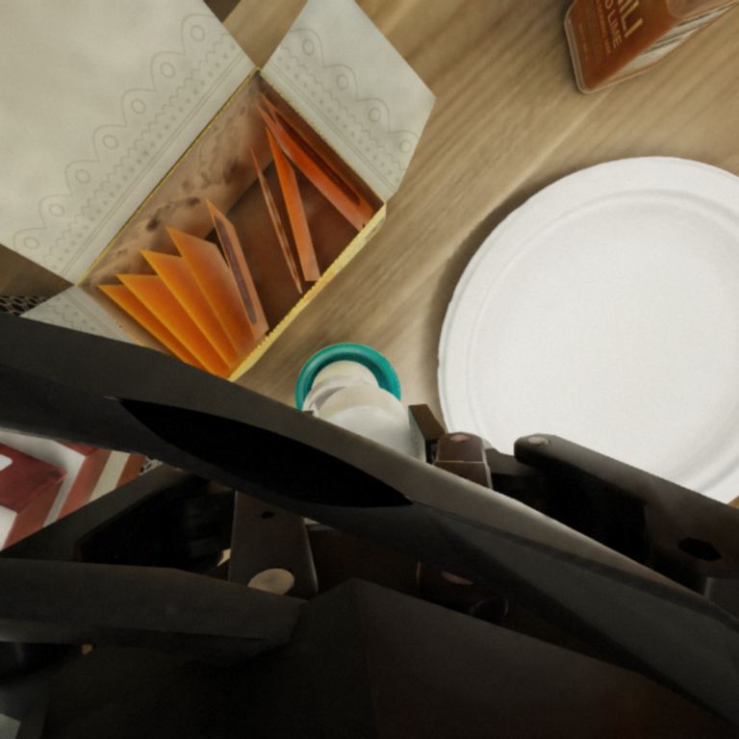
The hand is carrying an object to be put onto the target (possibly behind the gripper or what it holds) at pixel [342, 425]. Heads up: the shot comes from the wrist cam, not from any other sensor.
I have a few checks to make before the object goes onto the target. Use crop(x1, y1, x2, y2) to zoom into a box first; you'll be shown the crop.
crop(270, 280, 510, 520)
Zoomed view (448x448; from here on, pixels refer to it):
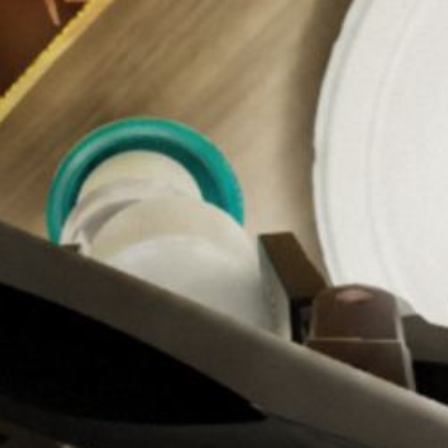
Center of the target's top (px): [135, 271]
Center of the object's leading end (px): [171, 276]
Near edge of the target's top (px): [138, 198]
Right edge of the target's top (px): [210, 274]
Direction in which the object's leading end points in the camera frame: [-0.04, -0.32, 0.95]
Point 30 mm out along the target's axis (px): [128, 330]
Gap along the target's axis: 9 mm
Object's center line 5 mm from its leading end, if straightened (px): [171, 285]
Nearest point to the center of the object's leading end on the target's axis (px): [133, 287]
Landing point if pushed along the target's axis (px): [171, 260]
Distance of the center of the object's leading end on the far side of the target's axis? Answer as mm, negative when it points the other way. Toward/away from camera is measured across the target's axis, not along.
-3
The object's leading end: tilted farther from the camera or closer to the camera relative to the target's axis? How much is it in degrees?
7° closer
